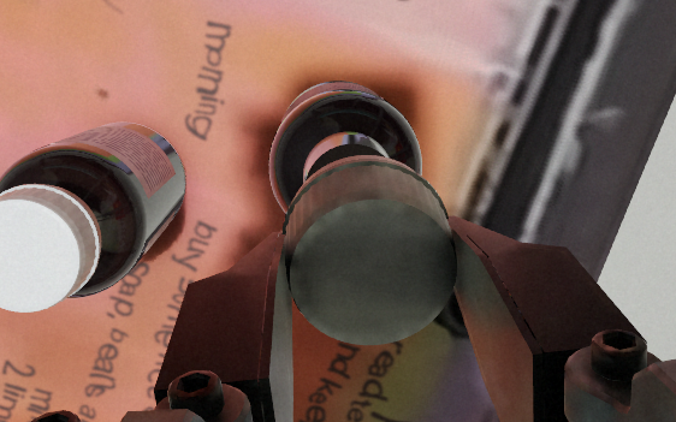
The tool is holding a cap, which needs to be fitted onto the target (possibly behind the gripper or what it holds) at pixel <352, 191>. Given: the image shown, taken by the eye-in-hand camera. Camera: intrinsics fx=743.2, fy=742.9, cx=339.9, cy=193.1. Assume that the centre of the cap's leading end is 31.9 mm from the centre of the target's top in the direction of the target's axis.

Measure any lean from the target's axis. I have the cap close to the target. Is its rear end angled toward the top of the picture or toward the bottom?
Bottom
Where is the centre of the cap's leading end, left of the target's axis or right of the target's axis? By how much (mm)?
Right, 1 mm
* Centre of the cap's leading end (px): (363,225)
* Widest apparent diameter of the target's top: 96 px
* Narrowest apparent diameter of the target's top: 92 px
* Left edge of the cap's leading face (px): (286,227)
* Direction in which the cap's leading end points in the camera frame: [-0.06, -0.40, 0.92]
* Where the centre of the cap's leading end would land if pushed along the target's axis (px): (354,192)
